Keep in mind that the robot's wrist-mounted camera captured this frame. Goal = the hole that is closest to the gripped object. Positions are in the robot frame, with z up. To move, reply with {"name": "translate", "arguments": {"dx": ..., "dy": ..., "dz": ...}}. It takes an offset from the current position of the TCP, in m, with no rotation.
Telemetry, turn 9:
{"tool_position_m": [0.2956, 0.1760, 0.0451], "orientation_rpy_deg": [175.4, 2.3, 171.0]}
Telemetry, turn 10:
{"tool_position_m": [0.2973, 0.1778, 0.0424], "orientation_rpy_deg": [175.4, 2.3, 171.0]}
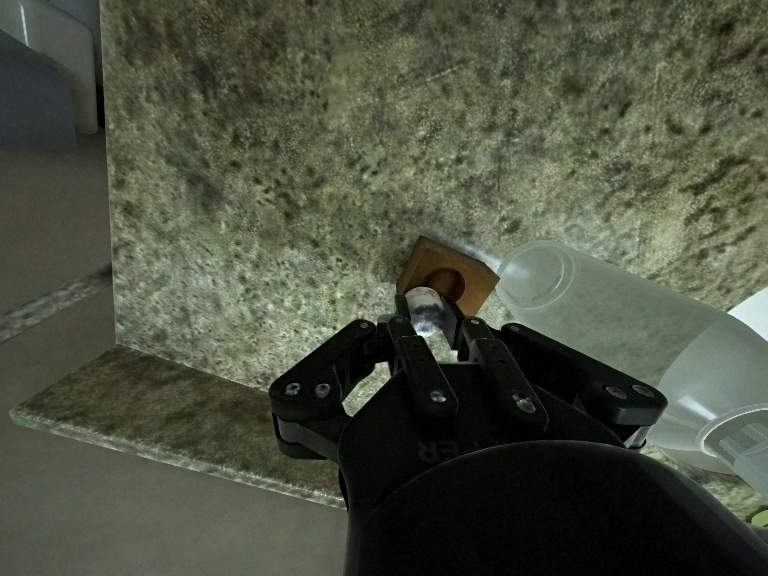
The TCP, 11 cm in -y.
{"name": "translate", "arguments": {"dx": 0.0000, "dy": -0.1100, "dz": 0.0000}}

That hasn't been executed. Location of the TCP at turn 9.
[0.2956, 0.1760, 0.0451]

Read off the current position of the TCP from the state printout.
[0.2973, 0.1778, 0.0424]

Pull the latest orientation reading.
[175.4, 2.3, 171.0]

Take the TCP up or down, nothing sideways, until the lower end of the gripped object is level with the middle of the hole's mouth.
{"name": "translate", "arguments": {"dx": 0.0000, "dy": 0.0000, "dz": -0.0036}}
